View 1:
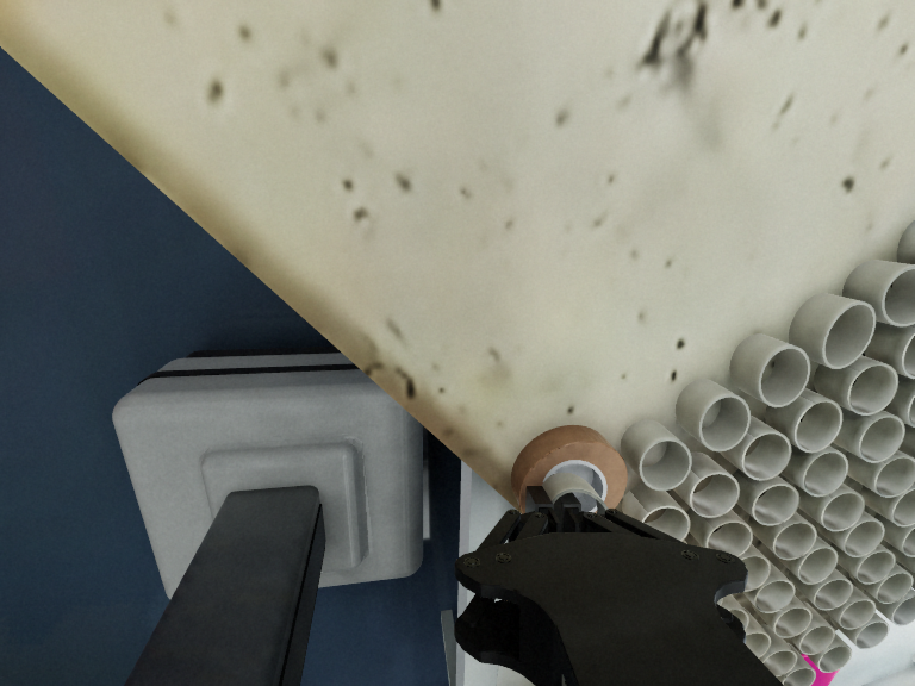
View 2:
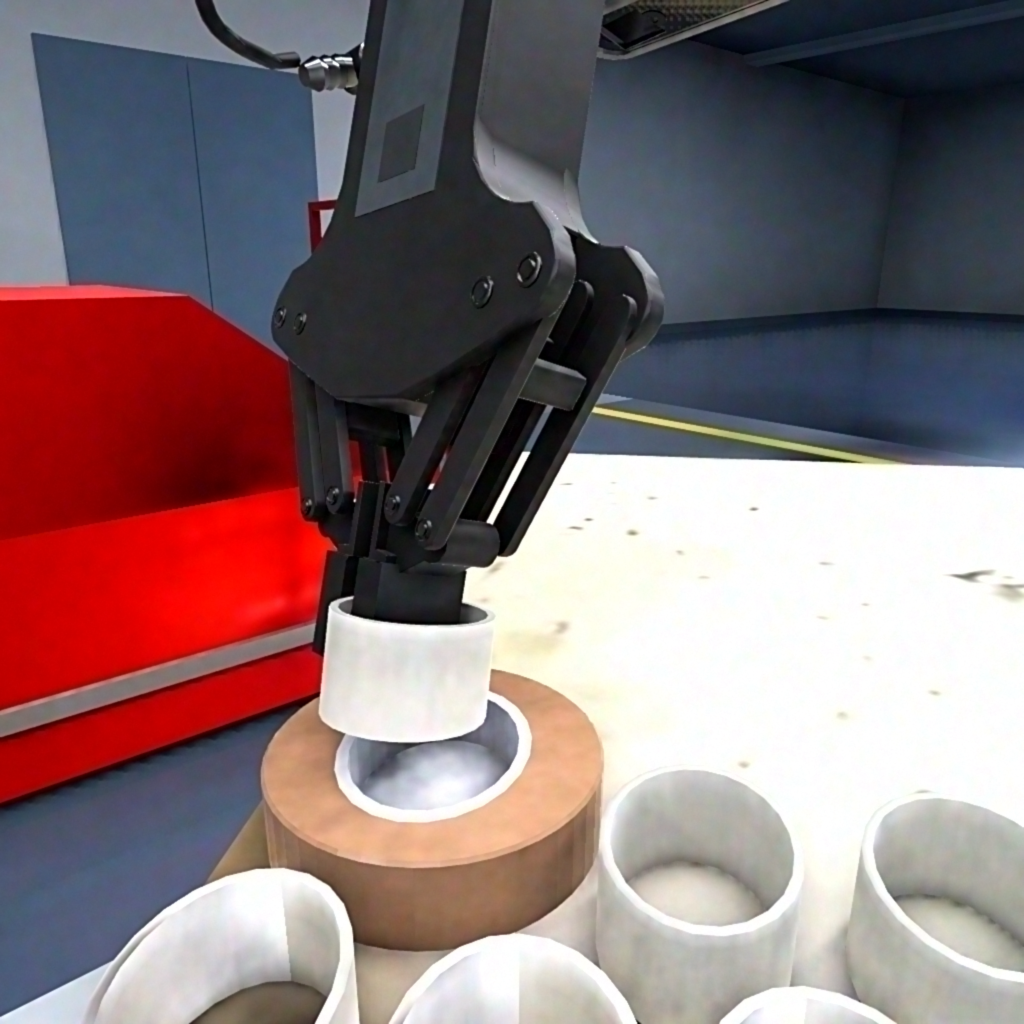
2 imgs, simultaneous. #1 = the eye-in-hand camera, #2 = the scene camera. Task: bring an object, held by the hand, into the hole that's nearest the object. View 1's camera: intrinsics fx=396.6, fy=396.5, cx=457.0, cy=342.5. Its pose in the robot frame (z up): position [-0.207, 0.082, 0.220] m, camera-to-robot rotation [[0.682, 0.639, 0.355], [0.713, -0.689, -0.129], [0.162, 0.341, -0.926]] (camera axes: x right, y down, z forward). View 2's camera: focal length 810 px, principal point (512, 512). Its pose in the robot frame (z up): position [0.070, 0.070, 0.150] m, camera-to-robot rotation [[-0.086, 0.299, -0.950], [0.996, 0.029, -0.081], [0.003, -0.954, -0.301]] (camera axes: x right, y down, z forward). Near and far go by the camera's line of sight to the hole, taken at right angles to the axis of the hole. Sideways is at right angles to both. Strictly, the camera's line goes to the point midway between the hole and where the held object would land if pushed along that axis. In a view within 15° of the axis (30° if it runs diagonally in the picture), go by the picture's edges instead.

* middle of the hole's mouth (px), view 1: (574, 490)
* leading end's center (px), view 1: (569, 503)
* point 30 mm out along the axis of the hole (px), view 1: (605, 538)
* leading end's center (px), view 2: (404, 712)
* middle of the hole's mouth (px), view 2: (435, 744)
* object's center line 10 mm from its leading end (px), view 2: (410, 654)
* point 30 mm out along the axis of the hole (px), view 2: (430, 581)
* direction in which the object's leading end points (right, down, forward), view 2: [-0.10, 0.99, 0.03]
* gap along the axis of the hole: 5.1 mm
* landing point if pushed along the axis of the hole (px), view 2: (405, 737)
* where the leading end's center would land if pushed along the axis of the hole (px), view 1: (565, 496)
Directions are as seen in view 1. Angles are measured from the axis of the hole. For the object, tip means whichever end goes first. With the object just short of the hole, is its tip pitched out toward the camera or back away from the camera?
Back away from the camera
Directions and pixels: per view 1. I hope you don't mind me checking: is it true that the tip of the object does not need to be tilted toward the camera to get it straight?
No
